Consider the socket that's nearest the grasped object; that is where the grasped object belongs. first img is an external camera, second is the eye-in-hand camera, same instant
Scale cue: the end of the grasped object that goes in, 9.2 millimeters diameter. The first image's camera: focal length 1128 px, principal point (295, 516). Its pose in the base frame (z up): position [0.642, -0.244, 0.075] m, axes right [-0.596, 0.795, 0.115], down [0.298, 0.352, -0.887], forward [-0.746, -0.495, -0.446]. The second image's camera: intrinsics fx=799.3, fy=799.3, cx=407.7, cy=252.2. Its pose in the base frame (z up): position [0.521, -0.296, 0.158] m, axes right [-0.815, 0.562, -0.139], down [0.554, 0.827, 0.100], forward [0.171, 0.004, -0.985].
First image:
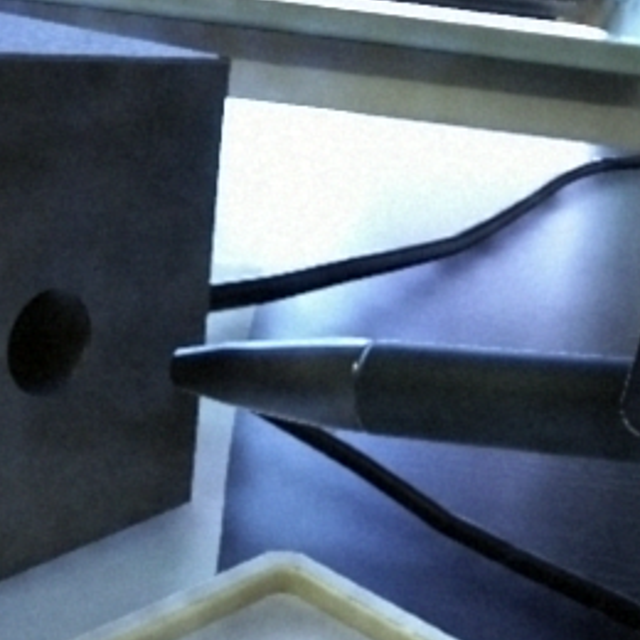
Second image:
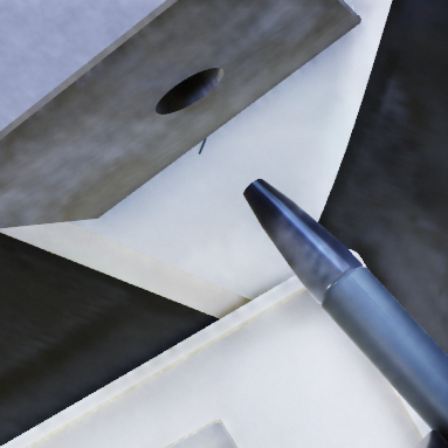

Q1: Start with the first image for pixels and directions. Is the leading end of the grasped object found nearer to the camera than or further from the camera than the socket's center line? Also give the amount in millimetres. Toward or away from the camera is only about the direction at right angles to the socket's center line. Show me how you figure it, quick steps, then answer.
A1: The first image: leading end at (179, 369), socket at (50, 343)
The second image: leading end at (253, 187), socket at (190, 91)
Let g be the gap along the axis, d the offset away from the first image's camera, and s the offset downward in the first image
s ≈ -2.5 mm
In the first image it looks 13.1 mm out along the axis: 0.72 g + 0.7 d + 0.01 s = 13.1
In the second image it looks -0.3 mm across the axis (right is positive): 0.99 d - 0.17 s = -0.3
Solving: g = 18.9 mm, d = -0.7 mm
=> Nearer, 0.7 mm
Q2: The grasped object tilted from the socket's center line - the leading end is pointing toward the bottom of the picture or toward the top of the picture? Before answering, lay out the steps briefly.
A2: Leading end at (179, 369)
30 mm back along its center line: (455, 395)
If it were straight, that would be at (424, 464)
The difference has a component of 76.5 px toward the top of the picture
At about 10.91 px/mm, that's 76.5 / 10.91 = 7.0 mm
Its rear end leans asin(7.0 / 30) = 13° that way, so its leading end points toward the bottom of the picture
=> Down
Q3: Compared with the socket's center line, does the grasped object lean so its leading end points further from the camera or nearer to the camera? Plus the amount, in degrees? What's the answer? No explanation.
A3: Nearer, 6 degrees
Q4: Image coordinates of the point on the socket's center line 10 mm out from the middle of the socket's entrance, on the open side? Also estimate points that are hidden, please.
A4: (113, 368)
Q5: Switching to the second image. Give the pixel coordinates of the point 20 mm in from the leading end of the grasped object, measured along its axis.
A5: (336, 278)
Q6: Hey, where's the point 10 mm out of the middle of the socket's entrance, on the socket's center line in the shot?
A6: (225, 142)
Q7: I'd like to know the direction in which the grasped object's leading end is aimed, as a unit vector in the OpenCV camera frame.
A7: [-0.67, -0.71, 0.19]
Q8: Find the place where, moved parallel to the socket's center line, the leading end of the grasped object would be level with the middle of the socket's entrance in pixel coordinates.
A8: (185, 88)
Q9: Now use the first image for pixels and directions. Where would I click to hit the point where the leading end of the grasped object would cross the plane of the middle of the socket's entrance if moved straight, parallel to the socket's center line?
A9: (54, 320)
